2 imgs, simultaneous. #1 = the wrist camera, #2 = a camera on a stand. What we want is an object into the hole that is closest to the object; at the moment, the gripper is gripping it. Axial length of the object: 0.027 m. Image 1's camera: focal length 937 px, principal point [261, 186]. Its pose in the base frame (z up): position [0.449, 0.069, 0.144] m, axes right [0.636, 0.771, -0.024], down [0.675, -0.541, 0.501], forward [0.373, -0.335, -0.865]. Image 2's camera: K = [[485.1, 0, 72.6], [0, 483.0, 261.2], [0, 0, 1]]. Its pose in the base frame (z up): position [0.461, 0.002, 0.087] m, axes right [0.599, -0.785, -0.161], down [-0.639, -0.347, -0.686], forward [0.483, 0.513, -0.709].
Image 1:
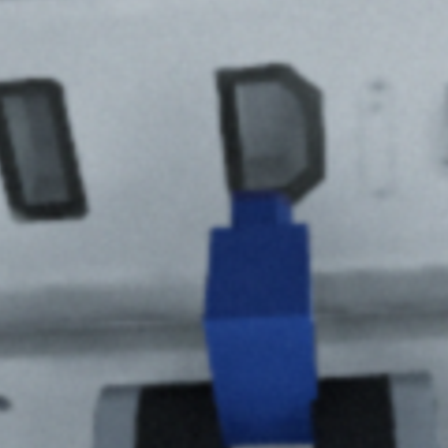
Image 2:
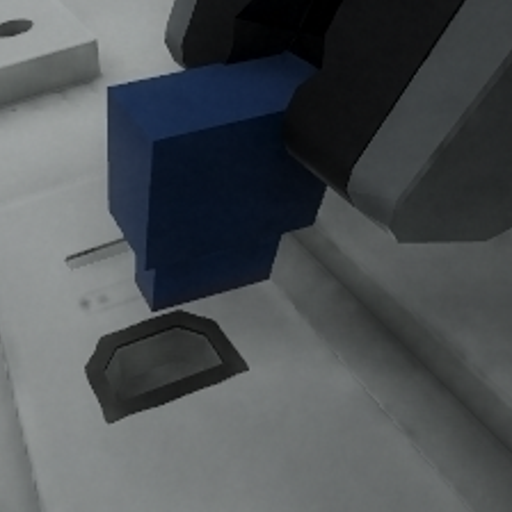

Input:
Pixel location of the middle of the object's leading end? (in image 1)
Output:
[266, 239]

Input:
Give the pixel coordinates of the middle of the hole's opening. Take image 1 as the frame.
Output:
[272, 138]

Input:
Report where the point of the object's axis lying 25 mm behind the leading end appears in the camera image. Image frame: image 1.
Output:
[264, 373]

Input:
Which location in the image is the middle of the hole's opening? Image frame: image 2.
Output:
[158, 358]

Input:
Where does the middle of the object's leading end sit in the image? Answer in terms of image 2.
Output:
[197, 275]

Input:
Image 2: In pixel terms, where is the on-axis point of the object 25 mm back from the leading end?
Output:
[224, 105]

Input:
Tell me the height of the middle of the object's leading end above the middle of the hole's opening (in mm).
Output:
19 mm

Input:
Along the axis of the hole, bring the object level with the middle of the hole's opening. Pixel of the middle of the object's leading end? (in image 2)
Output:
[195, 350]

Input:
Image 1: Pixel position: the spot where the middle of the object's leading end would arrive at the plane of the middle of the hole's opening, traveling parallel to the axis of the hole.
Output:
[268, 173]

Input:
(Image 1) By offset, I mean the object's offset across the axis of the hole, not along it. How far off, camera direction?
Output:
6 mm too far from the camera.

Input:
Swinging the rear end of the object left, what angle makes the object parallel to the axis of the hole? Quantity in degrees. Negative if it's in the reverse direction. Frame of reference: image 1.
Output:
1

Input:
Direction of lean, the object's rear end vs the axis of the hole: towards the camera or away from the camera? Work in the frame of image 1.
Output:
away

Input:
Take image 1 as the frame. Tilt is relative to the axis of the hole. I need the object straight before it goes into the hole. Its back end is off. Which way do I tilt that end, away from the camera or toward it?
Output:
Toward the camera.
